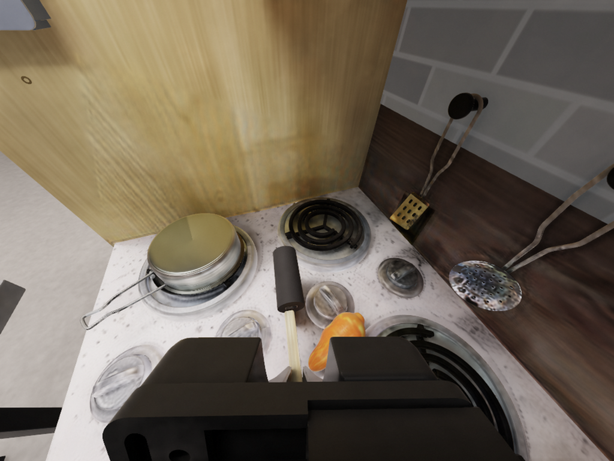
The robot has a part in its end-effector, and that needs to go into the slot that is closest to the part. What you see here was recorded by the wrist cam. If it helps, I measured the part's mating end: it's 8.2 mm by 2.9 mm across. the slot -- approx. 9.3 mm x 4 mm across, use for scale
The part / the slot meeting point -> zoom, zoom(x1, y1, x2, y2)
zoom(250, 270, 350, 370)
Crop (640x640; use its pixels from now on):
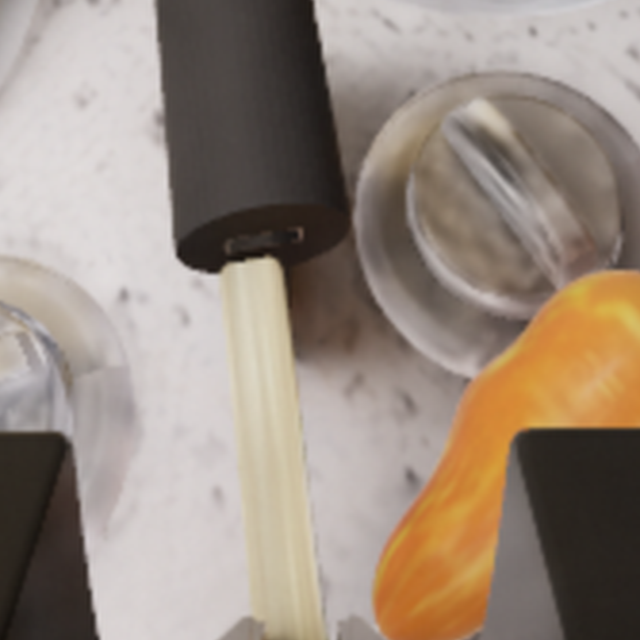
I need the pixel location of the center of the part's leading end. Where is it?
(249, 263)
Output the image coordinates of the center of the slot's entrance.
(264, 240)
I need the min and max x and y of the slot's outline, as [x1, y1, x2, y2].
[227, 228, 300, 252]
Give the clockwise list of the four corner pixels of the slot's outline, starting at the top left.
(227, 240), (300, 228), (300, 240), (229, 252)
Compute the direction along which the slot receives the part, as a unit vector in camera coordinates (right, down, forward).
[-0.18, -0.74, 0.65]
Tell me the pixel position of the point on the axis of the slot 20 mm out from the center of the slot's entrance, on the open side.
(285, 409)
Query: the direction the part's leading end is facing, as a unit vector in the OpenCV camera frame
[-0.17, -0.81, 0.55]
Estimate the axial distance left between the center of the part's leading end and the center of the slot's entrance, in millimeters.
2.5
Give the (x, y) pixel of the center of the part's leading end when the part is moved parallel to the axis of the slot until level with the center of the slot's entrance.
(247, 243)
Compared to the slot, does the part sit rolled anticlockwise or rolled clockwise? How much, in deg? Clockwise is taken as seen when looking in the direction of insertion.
Hard to tell from this view: probably between 23° clockwise and 5° anticlockwise. I'd look again from closer, or from another side.
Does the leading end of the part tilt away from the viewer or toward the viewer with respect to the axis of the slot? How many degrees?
7° toward
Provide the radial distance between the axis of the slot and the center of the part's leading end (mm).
2.2
